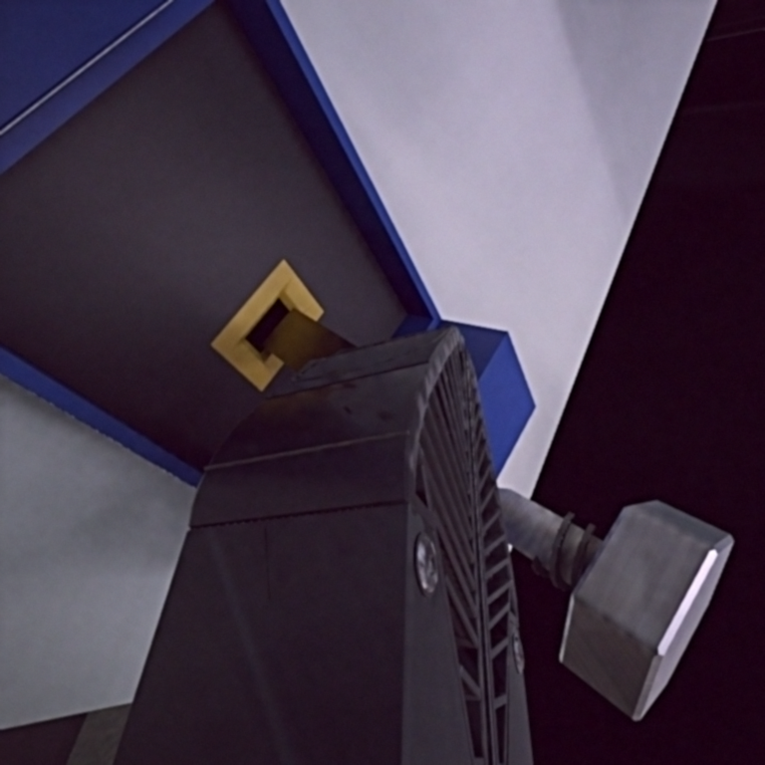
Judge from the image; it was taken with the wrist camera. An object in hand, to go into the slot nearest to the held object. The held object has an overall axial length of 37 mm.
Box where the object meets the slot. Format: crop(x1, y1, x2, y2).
crop(200, 250, 360, 410)
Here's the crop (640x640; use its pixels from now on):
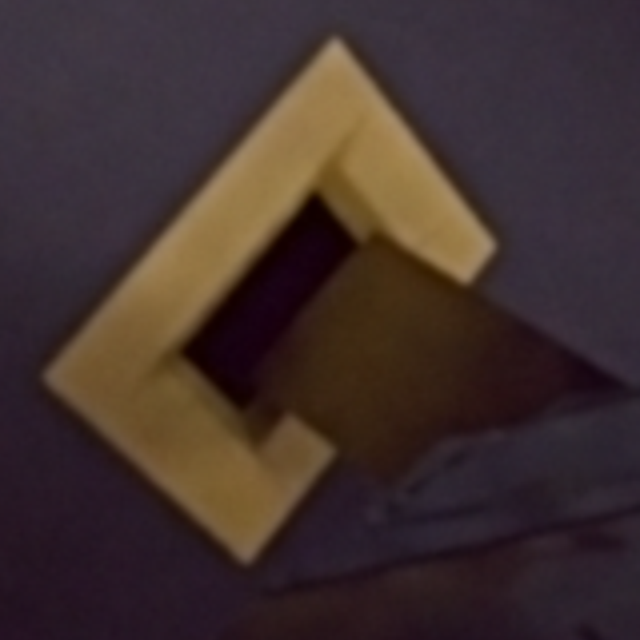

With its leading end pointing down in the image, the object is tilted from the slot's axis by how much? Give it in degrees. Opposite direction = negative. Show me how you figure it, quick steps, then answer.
Leading end at (334, 324)
10 mm back along its center line: (421, 383)
If it were straight, that would be at (442, 354)
The difference has a component of 34.0 px down in the image
At about 18.17 px/mm, that's 34.0 / 18.17 = 1.9 mm
Its tail end leans asin(1.9 / 10) = 11° that way, so its leading end points up in the image
Answer: -11

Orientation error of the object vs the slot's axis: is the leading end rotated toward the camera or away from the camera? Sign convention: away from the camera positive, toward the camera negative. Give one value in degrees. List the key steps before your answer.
Leading end at (334, 324)
10 mm back along its center line: (421, 383)
If it were straight, that would be at (442, 354)
The difference has a component of 10.8 px toward the camera
At about 14.2 px/mm, that's 10.8 / 14.2 = 0.8 mm
Its tail end leans asin(0.8 / 10) = 5° that way, so its leading end points away from the camera
Answer: 5

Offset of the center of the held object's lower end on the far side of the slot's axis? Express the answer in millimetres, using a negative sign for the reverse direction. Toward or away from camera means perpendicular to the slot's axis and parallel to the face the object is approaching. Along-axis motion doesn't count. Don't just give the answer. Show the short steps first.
Leading end at (334, 324), slot at (292, 305)
Gap along the axis ≈ 1.4 mm
Pushed straight in, it lands at (320, 320)
Its miss has a component of 30.7 px away from the camera
Scale that way ≈ 14.28 px/mm
Offset = 30.7 / 14.28 = 2.1 mm
Answer: 2.1

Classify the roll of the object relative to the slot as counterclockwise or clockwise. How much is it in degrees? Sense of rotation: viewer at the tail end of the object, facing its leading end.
counterclockwise, 6 degrees

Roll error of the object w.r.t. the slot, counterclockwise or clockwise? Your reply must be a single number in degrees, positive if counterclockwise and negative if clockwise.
6

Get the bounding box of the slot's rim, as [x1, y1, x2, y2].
[170, 168, 403, 442]

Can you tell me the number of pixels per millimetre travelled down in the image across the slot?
17.2

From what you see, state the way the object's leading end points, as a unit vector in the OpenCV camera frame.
[-0.62, -0.40, 0.68]

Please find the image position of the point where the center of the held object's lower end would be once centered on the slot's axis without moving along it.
(306, 309)

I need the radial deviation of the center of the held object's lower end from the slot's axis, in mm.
2.2 mm
